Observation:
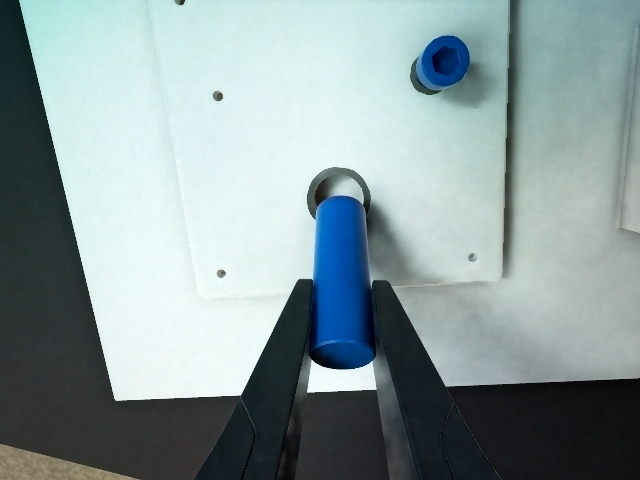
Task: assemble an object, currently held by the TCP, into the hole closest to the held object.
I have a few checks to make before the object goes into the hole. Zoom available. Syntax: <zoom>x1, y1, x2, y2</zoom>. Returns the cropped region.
<zoom>200, 40, 550, 390</zoom>
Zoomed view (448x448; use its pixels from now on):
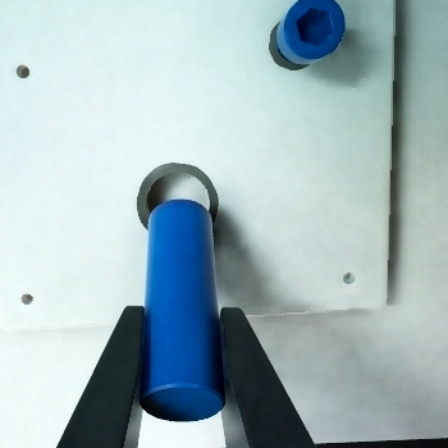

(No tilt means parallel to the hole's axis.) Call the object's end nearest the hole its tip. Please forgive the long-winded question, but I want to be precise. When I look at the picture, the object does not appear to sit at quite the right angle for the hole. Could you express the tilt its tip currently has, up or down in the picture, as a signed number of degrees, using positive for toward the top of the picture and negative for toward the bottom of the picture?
+34.6°

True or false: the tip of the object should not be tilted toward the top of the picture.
True

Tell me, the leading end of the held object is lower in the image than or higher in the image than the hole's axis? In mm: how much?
3.3 mm lower

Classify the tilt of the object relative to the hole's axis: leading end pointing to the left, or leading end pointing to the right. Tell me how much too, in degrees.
0.9° left
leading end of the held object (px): [179, 221]
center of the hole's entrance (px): [177, 204]
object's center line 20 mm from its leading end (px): [180, 282]
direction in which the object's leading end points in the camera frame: [0.03, -0.74, 0.67]
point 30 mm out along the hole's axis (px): [177, 222]

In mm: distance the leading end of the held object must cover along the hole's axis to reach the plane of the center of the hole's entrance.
Can't tell exactly when looking along the axis: roughly 3 to 16 mm. A side view would settle it.
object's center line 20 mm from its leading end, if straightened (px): [180, 236]
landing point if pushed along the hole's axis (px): [179, 216]
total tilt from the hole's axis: 34.6°
